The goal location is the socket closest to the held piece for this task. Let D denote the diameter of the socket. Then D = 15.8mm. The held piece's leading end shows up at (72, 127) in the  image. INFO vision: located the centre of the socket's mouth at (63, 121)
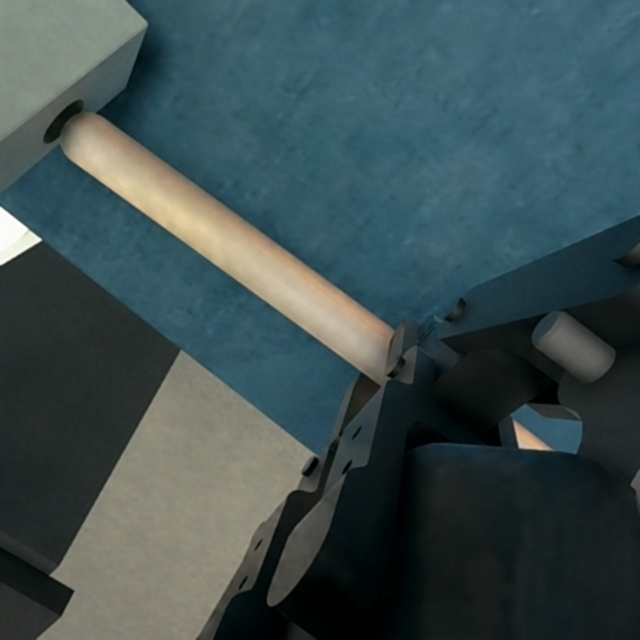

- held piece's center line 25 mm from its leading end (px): (145, 182)
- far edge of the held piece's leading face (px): (81, 135)
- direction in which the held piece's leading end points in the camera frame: [-0.80, -0.60, -0.03]
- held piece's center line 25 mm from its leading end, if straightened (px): (144, 191)
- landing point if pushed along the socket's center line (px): (67, 124)
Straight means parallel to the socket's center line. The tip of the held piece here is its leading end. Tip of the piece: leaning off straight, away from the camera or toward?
Away
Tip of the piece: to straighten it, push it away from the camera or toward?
Toward
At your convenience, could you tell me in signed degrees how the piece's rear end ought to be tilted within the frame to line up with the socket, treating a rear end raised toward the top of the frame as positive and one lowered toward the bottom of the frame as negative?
-5°
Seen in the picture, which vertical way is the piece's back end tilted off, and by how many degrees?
Up, 5°
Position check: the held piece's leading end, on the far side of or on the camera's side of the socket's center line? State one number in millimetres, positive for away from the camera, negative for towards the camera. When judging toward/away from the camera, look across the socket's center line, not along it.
4.5
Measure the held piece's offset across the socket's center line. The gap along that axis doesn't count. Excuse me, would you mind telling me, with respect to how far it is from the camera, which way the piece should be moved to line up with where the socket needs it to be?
Nearer the camera
